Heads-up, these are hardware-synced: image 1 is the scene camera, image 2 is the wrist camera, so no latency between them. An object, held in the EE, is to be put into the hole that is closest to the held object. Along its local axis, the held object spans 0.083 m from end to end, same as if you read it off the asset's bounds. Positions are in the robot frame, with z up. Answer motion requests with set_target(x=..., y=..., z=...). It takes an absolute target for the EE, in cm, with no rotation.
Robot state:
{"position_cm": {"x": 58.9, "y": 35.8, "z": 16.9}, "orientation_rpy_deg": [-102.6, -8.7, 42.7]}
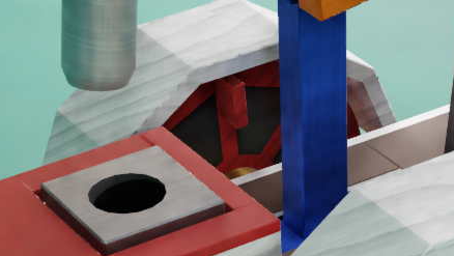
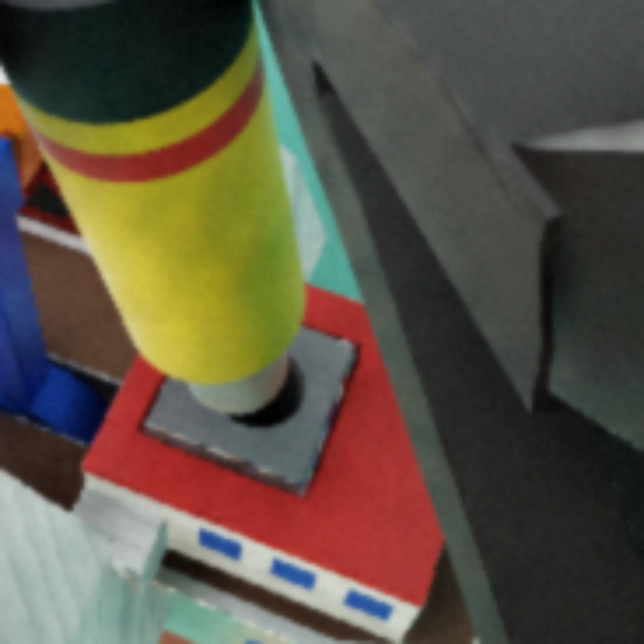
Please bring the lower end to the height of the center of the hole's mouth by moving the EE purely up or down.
set_target(x=58.9, y=35.8, z=14.9)
